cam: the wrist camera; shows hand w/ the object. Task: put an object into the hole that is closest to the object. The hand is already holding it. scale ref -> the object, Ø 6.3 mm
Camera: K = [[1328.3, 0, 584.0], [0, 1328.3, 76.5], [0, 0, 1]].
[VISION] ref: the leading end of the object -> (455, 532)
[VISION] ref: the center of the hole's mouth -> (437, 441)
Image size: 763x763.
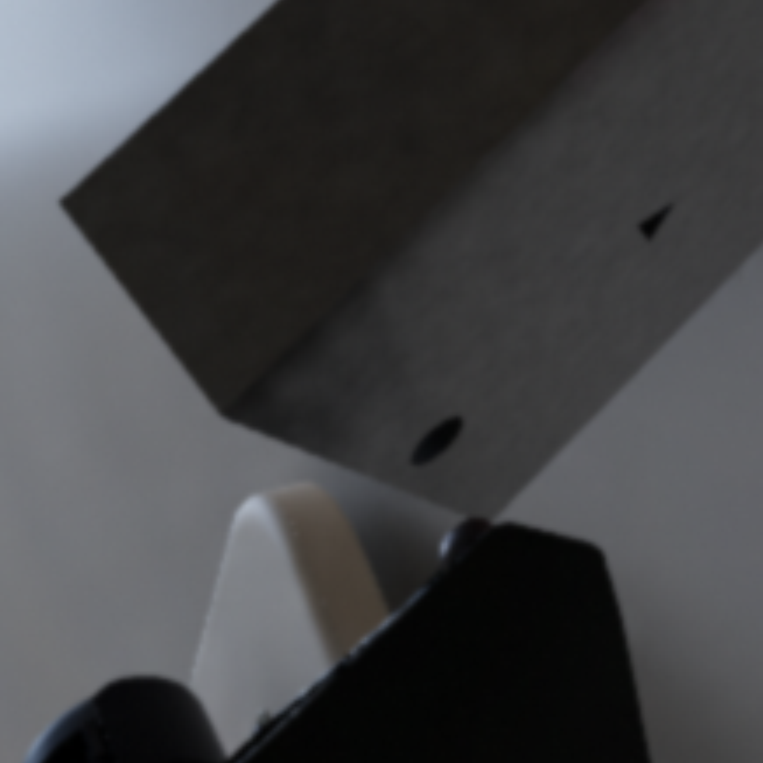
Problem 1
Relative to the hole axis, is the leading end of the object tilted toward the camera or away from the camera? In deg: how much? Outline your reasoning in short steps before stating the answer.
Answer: If it were straight, the object would be seen about 72° from end-on
It's seen about 80° from end-on
Its rear end leans 80 - 72 = 8° away from the camera, so its leading end points toward the camera
Answer: toward, 8°
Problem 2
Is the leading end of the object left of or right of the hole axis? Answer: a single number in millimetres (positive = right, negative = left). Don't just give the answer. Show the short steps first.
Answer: Leading end at (455, 532), hole at (437, 441)
Gap along the axis ≈ 9.5 mm
Pushed straight in, it lands at (399, 464)
Its miss has a component of 44.0 px left
Scale that way ≈ 9.83 px/mm
Offset = 44.0 / 9.83 = 4.5 mm
Answer: -4.5
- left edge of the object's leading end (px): (431, 554)
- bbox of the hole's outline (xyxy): [411, 417, 462, 465]
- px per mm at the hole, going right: 9.7
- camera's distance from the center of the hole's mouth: 14.8 cm
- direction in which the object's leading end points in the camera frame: [-0.68, -0.64, 0.34]
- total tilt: 8°
